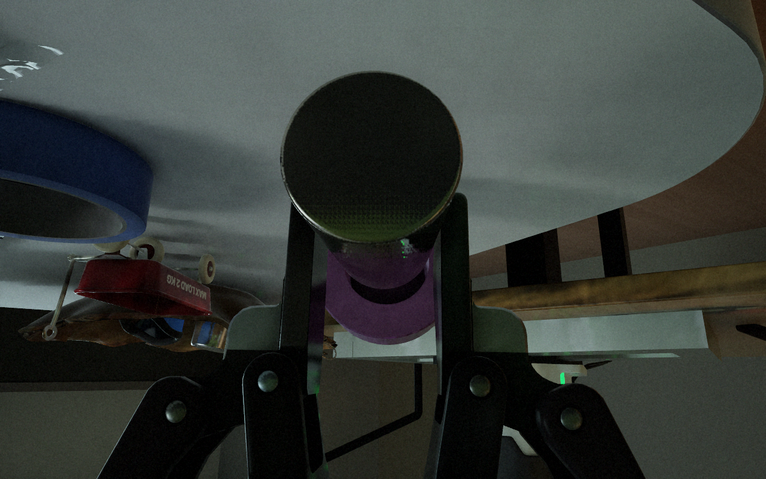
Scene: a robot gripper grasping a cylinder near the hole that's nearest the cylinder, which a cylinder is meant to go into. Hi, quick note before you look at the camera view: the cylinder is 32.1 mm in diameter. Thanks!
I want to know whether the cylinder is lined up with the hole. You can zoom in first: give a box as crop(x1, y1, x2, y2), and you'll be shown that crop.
crop(220, 30, 550, 360)
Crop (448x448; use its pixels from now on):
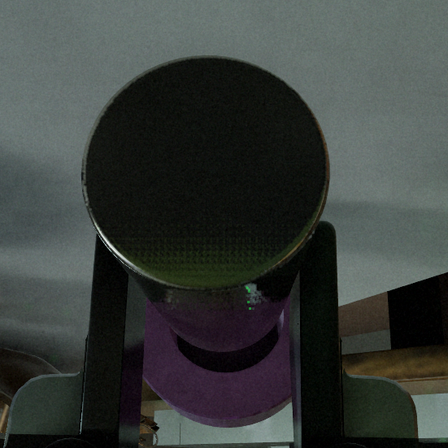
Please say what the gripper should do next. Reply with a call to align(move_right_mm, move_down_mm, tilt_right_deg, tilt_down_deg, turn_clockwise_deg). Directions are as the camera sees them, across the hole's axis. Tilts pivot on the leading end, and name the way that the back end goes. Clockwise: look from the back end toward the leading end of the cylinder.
align(0.2, -0.6, 0, -5, 0)
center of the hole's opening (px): (225, 314)
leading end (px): (222, 287)
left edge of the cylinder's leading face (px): (157, 288)
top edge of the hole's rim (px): (225, 259)
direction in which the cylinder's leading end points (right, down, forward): [0.03, 0.19, 0.98]
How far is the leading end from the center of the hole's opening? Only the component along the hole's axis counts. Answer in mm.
Unclear from nearly end-on: probably 20 to 40 mm. A look from the side would help.
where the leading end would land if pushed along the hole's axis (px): (224, 316)
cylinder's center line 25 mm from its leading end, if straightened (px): (219, 255)
